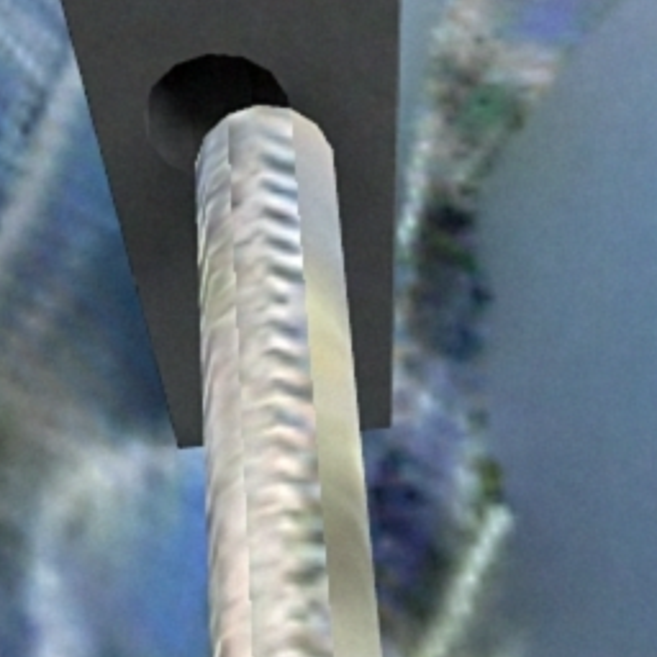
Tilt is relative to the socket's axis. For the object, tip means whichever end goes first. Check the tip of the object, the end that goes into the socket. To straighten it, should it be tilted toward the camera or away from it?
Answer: Toward the camera
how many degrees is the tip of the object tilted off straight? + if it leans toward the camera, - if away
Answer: -6°
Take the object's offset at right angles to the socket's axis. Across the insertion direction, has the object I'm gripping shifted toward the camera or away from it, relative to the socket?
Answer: It has shifted away from the camera.
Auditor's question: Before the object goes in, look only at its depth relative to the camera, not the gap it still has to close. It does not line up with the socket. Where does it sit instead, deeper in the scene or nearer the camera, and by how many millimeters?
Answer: Deeper in the scene, 1.6 mm
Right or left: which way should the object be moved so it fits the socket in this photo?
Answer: left
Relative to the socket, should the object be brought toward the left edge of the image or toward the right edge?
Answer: It should be brought toward the left edge.
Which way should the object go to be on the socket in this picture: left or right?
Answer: left
